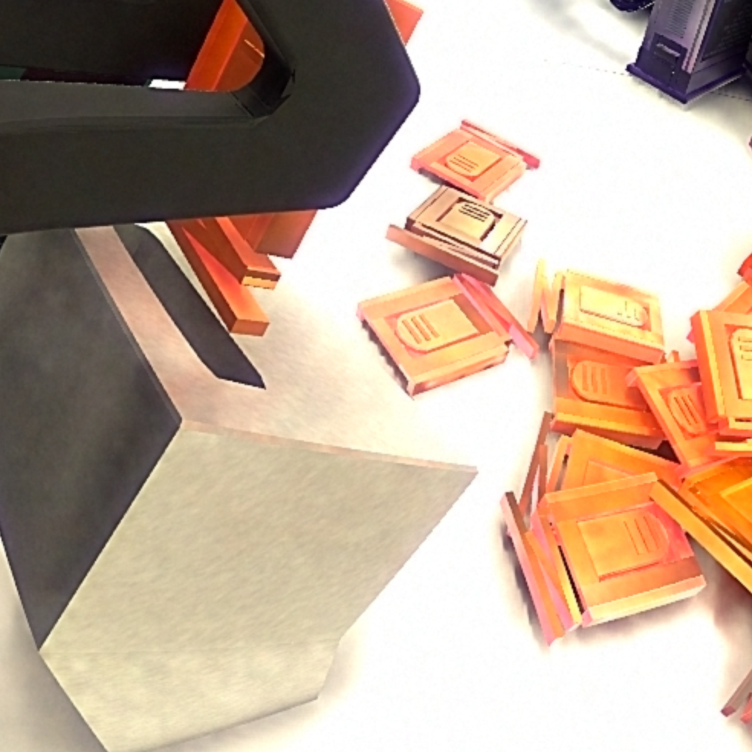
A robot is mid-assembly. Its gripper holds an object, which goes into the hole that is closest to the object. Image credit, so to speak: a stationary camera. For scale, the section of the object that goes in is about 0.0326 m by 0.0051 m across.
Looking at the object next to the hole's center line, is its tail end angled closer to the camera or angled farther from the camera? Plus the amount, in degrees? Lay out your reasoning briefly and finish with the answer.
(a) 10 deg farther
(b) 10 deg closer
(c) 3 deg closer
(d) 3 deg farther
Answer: If it were straight, the object would be seen about 75° from end-on
It's seen about 65° from end-on
Its tail end leans 75 - 65 = 10° closer to the camera, so its leading end points farther from the camera
Answer: b

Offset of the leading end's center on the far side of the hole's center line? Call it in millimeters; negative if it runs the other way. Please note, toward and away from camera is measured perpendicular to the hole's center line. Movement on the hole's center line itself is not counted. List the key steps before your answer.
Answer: Leading end at (192, 246), hole at (175, 290)
Gap along the axis ≈ 5.2 mm
Pushed straight in, it lands at (170, 282)
Its miss has a component of 4.0 px farther from the camera
Scale that way ≈ 2.7 px/mm
Offset = 4.0 / 2.7 = 1.5 mm
Answer: +1.5

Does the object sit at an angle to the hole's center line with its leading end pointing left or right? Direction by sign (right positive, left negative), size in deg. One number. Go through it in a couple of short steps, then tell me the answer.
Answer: Leading end at (192, 246)
10 mm back along its center line: (226, 173)
If it were straight, that would be at (235, 173)
The difference has a component of 7.5 px left
At about 8.85 px/mm, that's 7.5 / 8.85 = 0.8 mm
Its tail end leans asin(0.8 / 10) = 5° that way, so its leading end points right
Answer: +5

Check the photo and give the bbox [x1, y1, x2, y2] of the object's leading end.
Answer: [138, 176, 262, 336]

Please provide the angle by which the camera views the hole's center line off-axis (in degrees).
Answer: 71 deg

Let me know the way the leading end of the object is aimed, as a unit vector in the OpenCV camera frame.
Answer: [-0.43, 0.82, 0.37]
